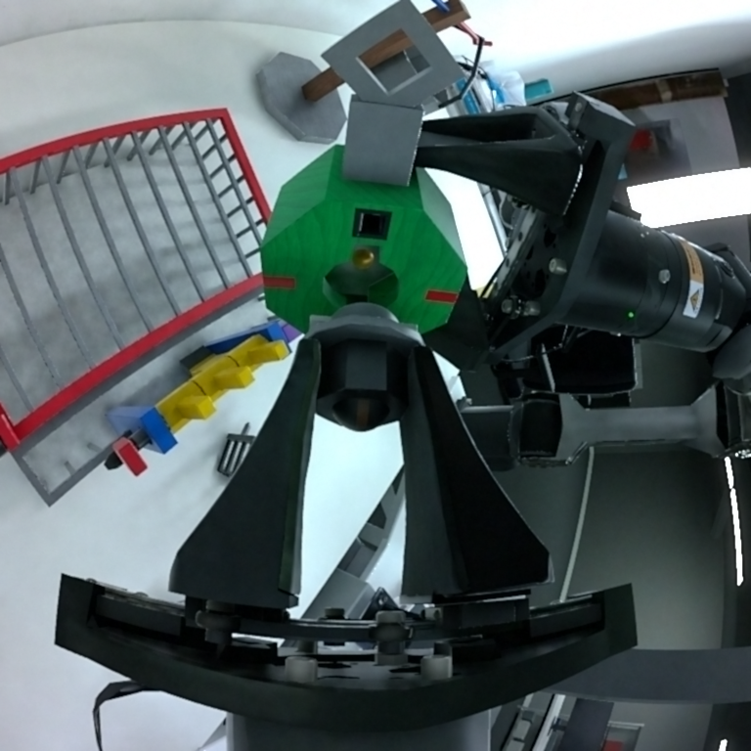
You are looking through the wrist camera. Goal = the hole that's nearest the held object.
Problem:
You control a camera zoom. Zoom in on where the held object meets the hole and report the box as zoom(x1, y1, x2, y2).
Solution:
zoom(190, 180, 500, 490)
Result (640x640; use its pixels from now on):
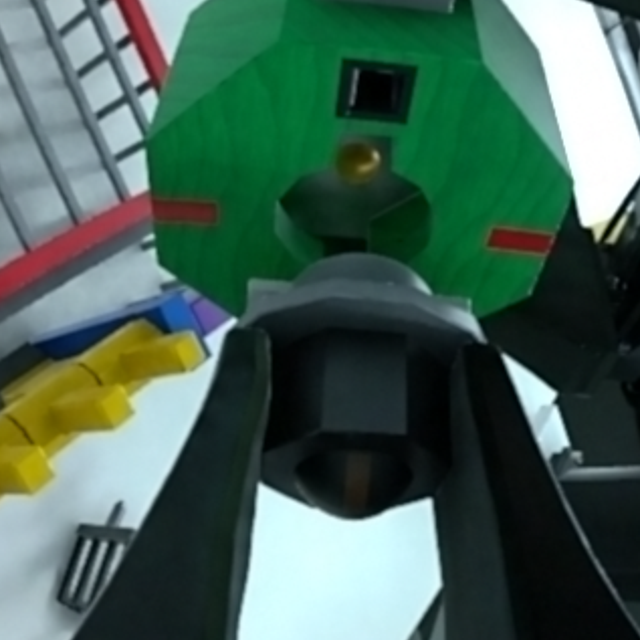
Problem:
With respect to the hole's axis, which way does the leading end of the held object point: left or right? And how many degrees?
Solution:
right, 1 degree
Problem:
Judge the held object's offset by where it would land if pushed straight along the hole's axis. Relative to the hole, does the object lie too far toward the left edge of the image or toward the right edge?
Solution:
It lies too far toward the right edge.
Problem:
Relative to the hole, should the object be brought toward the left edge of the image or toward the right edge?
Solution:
It should be brought toward the left edge.
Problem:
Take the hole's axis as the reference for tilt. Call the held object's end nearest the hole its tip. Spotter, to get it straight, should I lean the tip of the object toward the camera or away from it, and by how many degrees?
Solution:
Away from the camera, 2°
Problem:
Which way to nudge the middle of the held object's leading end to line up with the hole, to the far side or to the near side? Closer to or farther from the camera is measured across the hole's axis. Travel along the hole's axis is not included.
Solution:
near side
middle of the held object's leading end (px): (358, 295)
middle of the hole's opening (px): (355, 222)
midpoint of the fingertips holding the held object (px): (355, 379)
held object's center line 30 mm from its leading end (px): (353, 463)
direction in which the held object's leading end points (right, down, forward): [0.01, -0.86, 0.50]
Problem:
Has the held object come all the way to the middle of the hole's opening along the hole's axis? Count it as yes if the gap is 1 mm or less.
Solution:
no
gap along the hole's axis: 8.6 mm
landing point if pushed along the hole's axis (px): (359, 256)
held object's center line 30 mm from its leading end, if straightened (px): (356, 460)
